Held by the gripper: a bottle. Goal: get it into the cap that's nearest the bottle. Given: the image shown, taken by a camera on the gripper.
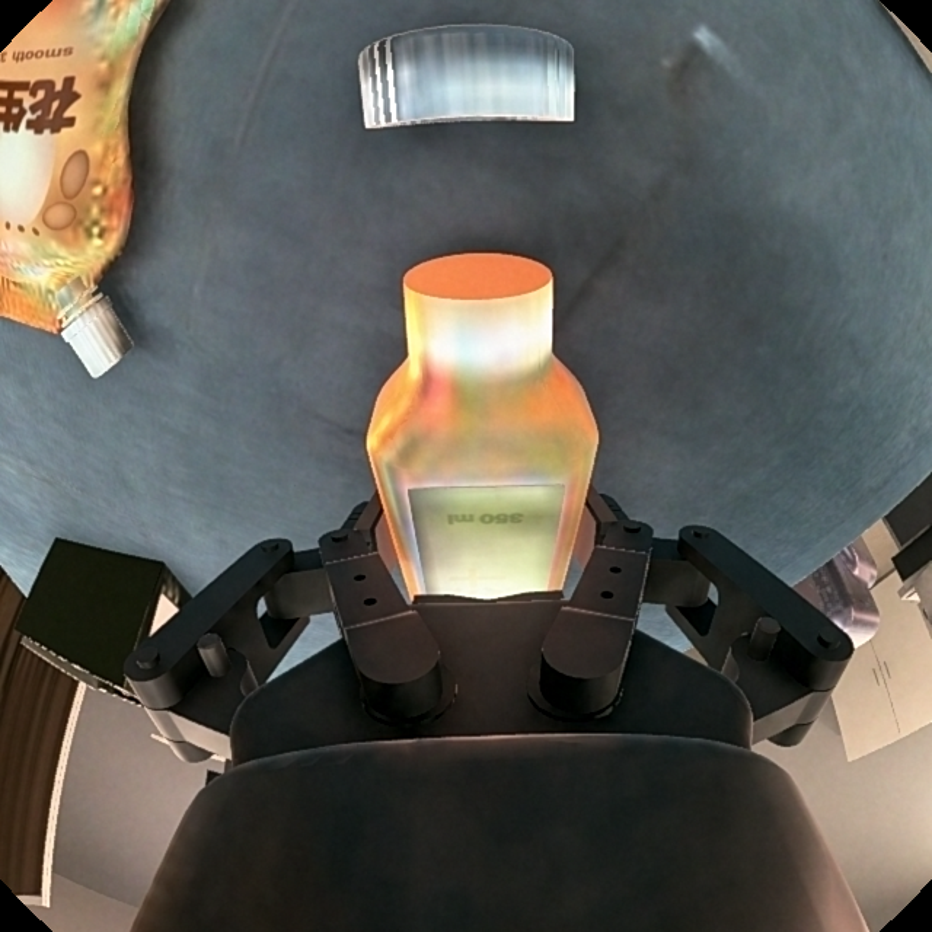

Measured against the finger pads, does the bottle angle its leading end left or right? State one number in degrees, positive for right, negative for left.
0
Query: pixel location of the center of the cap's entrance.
(469, 118)
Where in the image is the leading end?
(477, 272)
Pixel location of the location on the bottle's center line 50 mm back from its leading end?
(482, 441)
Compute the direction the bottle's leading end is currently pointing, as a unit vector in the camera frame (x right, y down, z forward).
[-0.04, -0.72, -0.70]
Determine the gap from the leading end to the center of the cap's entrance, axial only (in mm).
34.7 mm
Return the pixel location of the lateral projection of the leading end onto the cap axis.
(475, 272)
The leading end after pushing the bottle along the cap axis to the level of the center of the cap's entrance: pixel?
(471, 118)
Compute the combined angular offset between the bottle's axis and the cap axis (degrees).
1°
